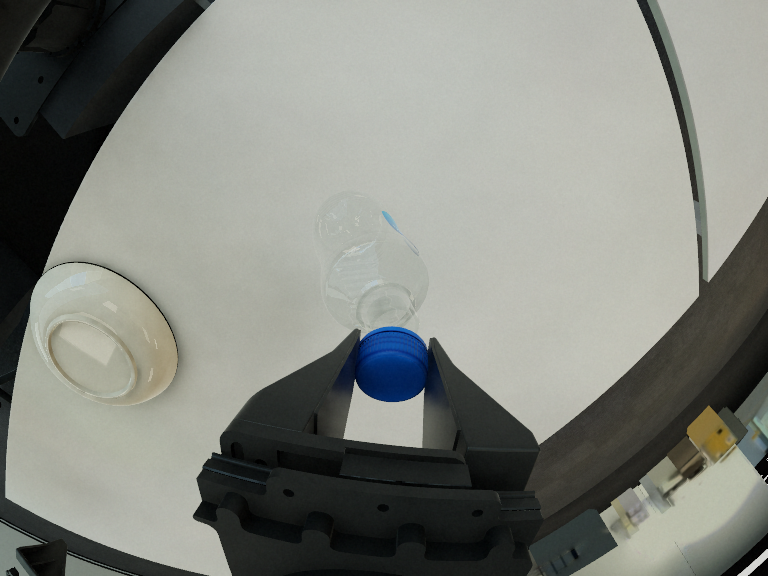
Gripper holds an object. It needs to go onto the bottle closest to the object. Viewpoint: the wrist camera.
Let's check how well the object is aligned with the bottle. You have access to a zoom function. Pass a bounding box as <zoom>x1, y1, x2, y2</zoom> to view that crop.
<zoom>320, 280, 450, 410</zoom>
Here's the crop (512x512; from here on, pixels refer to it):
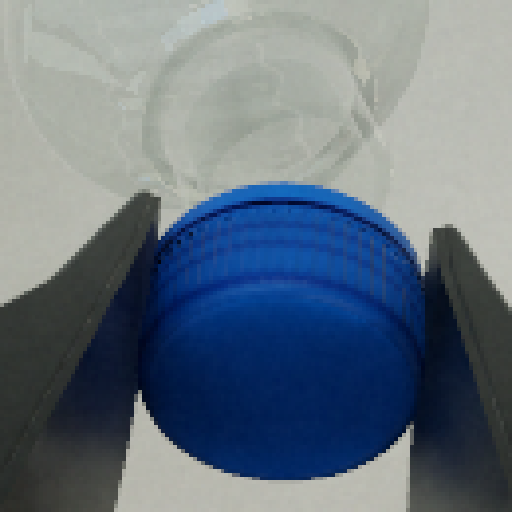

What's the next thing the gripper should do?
Swing the object's back end 16° right and 6° to the far side, pivoting on its leading end. Shift the object 5.2 mm right and 2.0 mm to the far side. Then slide it straight on.
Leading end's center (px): (285, 291)
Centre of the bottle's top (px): (292, 191)
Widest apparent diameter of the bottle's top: 212 px
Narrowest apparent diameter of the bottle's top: 157 px
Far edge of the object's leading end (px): (321, 385)
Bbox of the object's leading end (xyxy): [146, 181, 424, 388]
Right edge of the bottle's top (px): (390, 151)
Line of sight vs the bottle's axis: 41°
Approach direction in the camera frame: [-0.24, -0.52, 0.82]

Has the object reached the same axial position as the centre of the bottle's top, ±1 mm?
No
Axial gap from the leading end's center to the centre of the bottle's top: 18.0 mm
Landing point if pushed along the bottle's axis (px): (248, 196)
